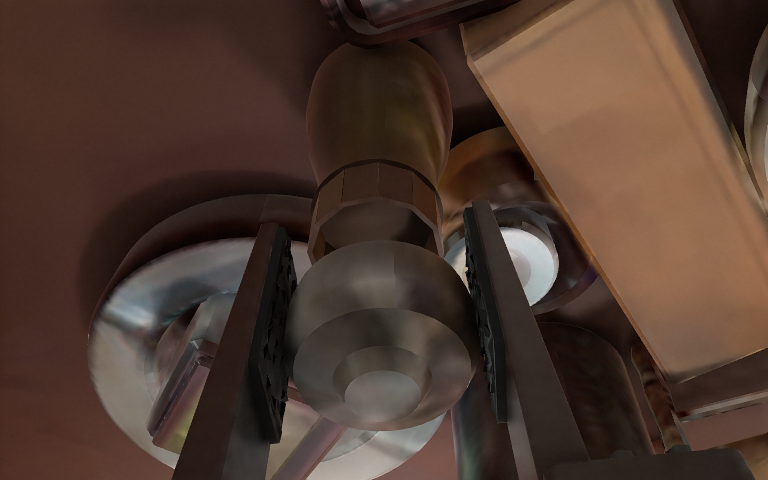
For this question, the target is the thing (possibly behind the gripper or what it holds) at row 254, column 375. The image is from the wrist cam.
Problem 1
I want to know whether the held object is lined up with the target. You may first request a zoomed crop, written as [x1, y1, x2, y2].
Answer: [170, 120, 530, 480]
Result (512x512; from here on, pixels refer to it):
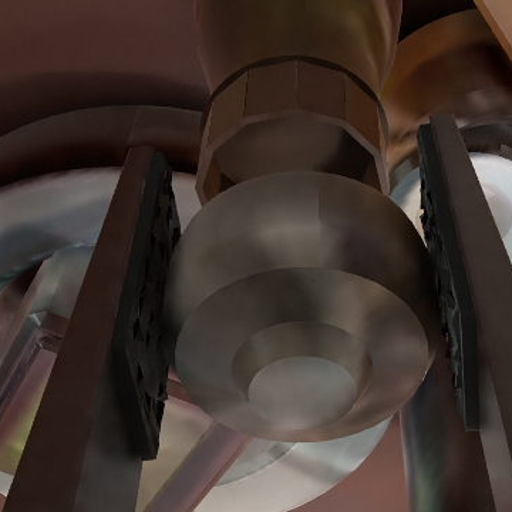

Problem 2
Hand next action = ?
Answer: Shift the held object 2 mm left and 6 mm away from the camera. Then push it straight on.
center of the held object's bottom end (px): x=300, y=270
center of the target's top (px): x=292, y=190
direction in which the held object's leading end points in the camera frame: [-0.02, -0.60, 0.80]
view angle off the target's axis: 37°
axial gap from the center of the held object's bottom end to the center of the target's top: 30 mm
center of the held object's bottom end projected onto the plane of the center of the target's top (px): x=302, y=163
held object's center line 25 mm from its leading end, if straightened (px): x=298, y=385
